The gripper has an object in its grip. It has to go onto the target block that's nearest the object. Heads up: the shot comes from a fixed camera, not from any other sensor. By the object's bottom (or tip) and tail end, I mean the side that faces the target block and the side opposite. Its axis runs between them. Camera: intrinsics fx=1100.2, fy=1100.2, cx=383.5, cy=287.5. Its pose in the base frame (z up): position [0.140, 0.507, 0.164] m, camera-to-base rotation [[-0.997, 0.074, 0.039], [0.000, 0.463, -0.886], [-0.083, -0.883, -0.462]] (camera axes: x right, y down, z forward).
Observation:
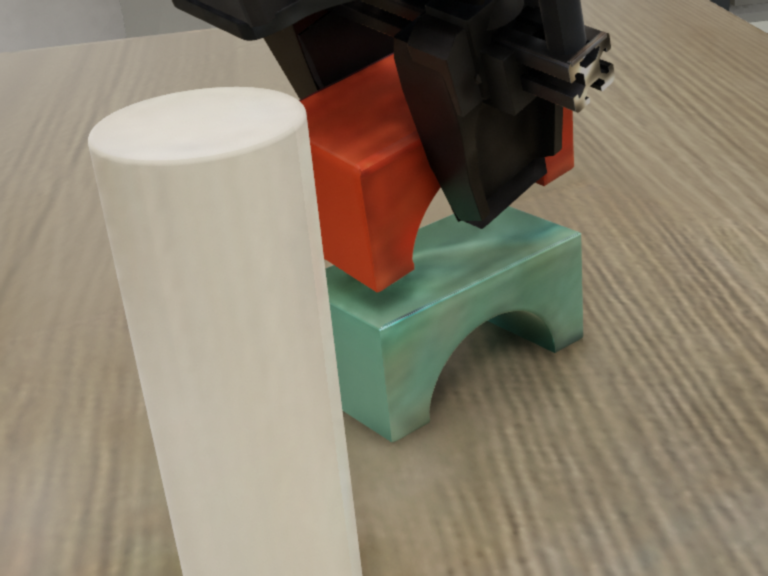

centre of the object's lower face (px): [431, 200]
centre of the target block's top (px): [441, 255]
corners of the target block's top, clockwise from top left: [291, 281], [489, 196], [584, 231], [380, 329]
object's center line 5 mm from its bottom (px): [430, 181]
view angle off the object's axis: 56 degrees
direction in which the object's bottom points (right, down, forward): [0.10, 0.78, 0.62]
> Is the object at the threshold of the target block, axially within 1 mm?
no
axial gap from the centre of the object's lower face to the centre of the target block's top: 12 mm
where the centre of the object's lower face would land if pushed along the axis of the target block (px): [435, 249]
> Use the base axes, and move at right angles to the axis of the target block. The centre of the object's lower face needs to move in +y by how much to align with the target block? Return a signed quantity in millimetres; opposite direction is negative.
3
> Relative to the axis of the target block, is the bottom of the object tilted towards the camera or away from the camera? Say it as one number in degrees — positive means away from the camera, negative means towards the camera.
11
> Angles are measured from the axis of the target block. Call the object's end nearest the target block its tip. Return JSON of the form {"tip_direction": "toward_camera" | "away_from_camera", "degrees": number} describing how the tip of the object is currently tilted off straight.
{"tip_direction": "away_from_camera", "degrees": 11}
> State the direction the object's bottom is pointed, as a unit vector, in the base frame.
[-0.01, -0.19, -0.98]
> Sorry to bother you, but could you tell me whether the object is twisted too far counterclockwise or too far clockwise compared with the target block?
Counterclockwise
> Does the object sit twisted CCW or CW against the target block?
It sits twisted 2° CCW.
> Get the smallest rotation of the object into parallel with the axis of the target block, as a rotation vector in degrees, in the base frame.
[11, -1, 0]
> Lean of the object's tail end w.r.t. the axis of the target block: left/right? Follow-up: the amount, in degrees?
1 degree left
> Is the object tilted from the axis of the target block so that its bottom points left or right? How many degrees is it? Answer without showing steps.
1 degree right
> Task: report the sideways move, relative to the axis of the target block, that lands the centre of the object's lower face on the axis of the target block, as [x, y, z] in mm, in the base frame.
[-1.2, 3.2, 0.0]
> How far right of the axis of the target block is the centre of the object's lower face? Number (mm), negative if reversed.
-1
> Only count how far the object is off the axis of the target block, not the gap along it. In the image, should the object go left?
No
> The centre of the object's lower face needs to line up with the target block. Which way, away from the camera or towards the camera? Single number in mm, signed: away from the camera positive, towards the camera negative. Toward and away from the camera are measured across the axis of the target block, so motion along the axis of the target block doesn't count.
-3
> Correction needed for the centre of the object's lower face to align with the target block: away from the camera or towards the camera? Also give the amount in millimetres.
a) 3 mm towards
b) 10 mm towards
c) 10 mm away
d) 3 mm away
a
